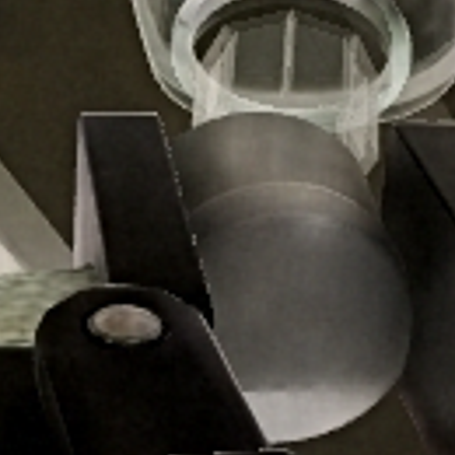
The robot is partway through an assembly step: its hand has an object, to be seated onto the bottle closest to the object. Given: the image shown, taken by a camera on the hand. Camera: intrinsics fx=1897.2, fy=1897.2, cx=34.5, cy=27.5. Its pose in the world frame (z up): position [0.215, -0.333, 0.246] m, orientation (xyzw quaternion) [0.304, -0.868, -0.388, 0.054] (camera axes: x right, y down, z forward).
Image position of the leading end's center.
[248, 219]
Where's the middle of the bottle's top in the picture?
[282, 153]
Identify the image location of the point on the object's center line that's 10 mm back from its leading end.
[266, 278]
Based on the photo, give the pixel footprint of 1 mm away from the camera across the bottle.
6.8
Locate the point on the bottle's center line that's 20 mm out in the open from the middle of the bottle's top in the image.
[271, 320]
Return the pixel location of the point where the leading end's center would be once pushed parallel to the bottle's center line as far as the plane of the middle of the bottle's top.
[254, 139]
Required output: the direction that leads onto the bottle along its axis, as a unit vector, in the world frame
[0.00, 0.00, -1.00]
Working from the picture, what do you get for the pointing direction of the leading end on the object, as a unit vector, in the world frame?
[-0.04, 0.39, -0.92]
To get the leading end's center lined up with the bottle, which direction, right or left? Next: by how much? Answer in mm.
3 mm right
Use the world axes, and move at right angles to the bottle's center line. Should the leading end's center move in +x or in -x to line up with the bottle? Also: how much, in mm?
3 mm -x
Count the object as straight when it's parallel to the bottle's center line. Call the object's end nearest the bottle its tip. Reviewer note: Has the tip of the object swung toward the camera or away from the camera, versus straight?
The tip has swung 20.0° away from the camera.
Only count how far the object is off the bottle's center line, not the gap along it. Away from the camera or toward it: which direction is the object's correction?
Away from the camera.
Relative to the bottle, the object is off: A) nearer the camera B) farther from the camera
A
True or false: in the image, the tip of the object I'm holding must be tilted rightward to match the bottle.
True
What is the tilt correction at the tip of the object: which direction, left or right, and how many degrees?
Right, 11.6°
